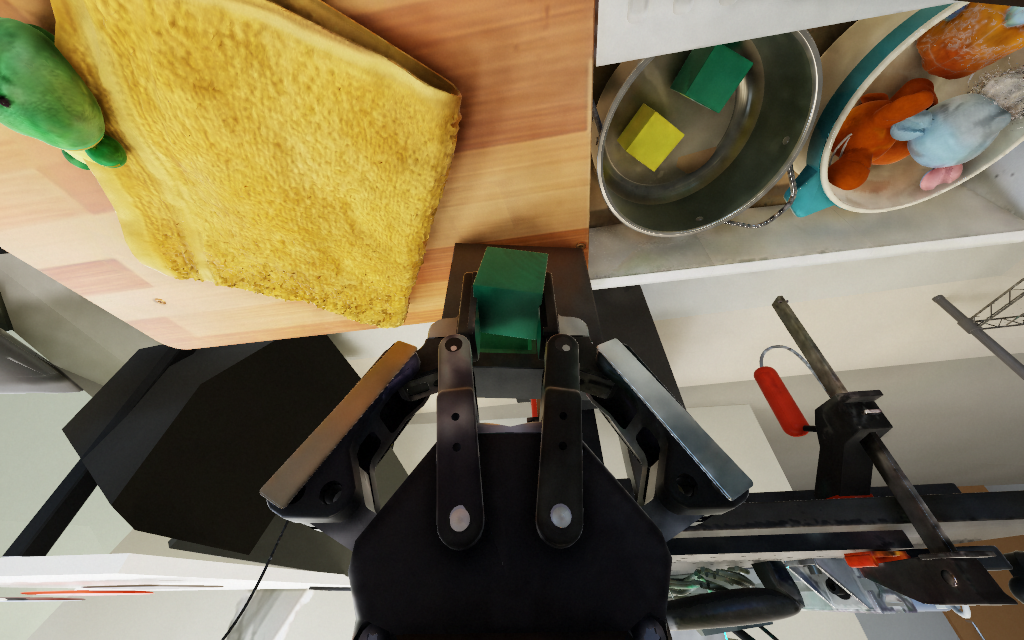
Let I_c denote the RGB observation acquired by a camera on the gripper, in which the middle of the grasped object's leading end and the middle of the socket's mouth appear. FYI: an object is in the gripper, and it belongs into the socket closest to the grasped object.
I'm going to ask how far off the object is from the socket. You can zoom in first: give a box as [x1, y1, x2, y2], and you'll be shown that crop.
[420, 270, 580, 430]
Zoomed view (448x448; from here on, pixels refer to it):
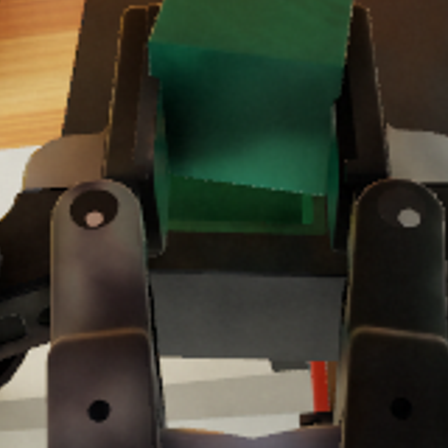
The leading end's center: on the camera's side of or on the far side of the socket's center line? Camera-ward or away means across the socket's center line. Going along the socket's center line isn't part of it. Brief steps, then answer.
Leading end at [253, 125], socket at [230, 155]
Gap along the axis ≈ 16.0 mm
Pushed straight in, it lands at [249, 179]
Its miss has a component of 23.2 px towards the camera
Scale that way ≈ 4.04 px/mm
Offset = 23.2 / 4.04 = 5.7 mm
So: camera's side
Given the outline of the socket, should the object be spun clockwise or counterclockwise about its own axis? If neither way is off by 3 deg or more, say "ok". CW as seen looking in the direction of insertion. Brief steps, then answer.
Across its leading end, its midline runs from [173, 114] to [334, 136]
Matched to the socket, that would run from [171, 123] to [334, 127]
So it's rolled about 9° clockwise
So: counterclockwise
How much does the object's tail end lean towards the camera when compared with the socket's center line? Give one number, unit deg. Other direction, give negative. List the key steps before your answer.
If it were straight, the object would be seen about 41° from end-on
It's seen about 45° from end-on
Its tail end leans 45 - 41 = 4° away from the camera, so its leading end points towards the camera
So: -4
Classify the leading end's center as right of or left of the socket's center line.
right
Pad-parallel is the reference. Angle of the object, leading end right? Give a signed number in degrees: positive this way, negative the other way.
-2
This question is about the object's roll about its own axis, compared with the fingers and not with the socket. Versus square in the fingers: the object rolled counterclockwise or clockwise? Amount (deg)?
clockwise, 10 deg
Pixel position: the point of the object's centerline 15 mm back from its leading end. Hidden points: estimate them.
[256, 62]
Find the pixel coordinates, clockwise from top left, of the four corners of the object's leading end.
[190, 62], [342, 82], [326, 198], [155, 174]
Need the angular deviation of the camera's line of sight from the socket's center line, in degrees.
39 deg
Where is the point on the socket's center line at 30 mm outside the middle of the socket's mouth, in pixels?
[235, 45]
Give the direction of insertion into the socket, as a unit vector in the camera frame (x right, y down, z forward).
[-0.05, 0.64, 0.77]
